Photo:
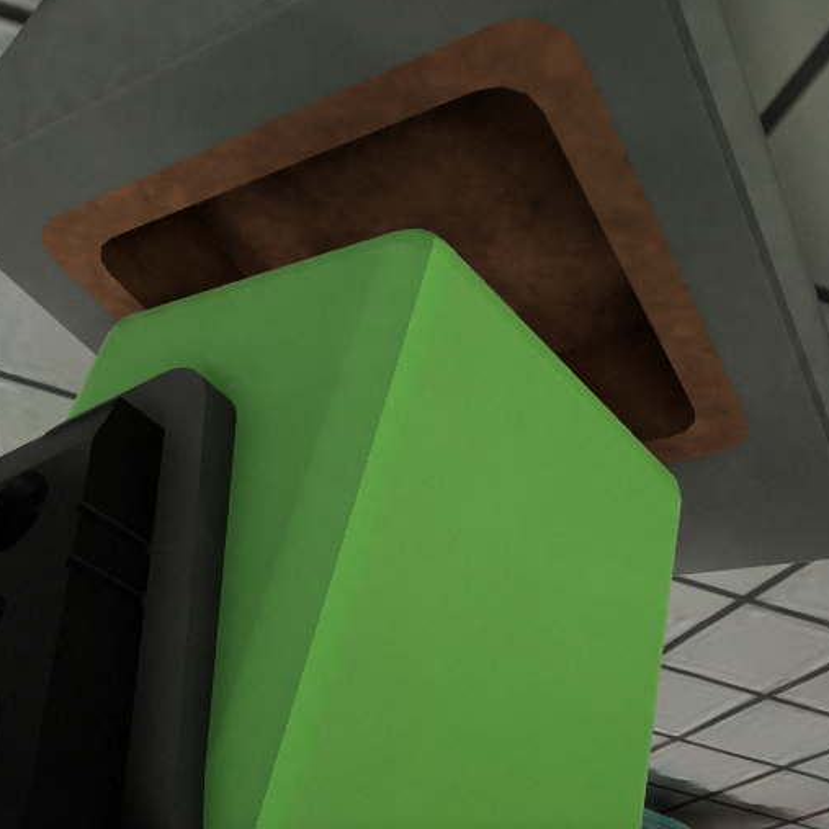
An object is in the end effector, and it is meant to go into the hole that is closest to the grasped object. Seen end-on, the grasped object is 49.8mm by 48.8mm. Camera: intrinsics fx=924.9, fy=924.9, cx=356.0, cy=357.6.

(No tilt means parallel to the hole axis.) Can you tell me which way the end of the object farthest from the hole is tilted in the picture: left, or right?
Left
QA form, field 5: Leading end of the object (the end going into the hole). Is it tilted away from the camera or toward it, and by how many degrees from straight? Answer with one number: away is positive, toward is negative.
-10°
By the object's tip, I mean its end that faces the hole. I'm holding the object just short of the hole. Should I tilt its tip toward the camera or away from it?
Away from the camera.
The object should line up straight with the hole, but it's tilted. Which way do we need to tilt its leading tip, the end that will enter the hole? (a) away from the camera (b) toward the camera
a
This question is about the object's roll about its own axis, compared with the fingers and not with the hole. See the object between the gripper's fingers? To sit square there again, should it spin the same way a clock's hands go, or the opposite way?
It should spin the same way as a clock's hands, by 8°.
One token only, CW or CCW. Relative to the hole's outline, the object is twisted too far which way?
CCW
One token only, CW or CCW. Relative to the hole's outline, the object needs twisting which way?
CW
